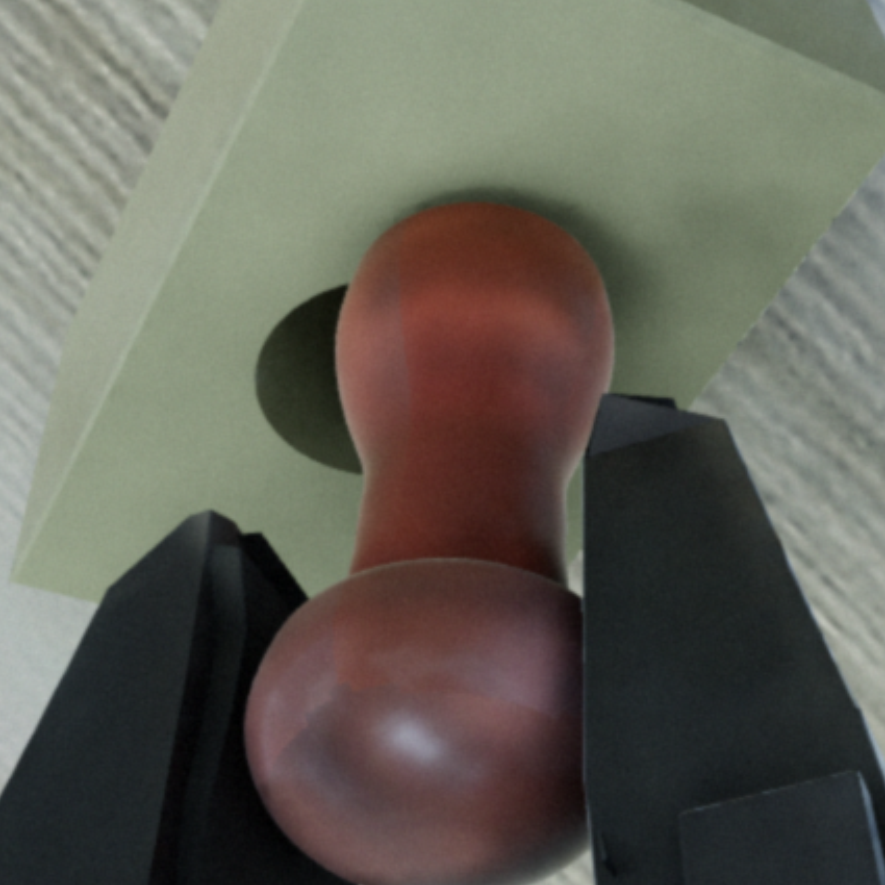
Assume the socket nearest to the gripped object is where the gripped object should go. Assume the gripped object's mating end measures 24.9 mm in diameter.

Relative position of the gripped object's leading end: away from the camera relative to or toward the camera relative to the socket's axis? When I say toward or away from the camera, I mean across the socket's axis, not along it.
Toward
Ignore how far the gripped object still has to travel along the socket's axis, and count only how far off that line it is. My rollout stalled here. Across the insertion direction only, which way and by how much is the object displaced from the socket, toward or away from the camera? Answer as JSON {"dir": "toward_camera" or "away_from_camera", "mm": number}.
{"dir": "toward_camera", "mm": 12}
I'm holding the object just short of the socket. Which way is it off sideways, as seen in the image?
Right.
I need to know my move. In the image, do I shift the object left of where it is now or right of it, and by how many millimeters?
Left of it, 9 mm
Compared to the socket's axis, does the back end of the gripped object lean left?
Yes
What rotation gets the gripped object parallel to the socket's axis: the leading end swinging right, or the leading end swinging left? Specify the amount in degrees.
5.4° left
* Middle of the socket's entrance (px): (390, 382)
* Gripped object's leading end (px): (479, 300)
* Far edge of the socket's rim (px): (396, 476)
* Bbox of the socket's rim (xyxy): [255, 278, 524, 476]
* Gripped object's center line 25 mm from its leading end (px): (464, 497)
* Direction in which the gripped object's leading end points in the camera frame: [-0.02, -0.61, 0.79]
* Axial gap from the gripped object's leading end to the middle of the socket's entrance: 2 mm
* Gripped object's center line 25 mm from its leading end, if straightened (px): (494, 496)
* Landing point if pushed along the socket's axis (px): (478, 285)
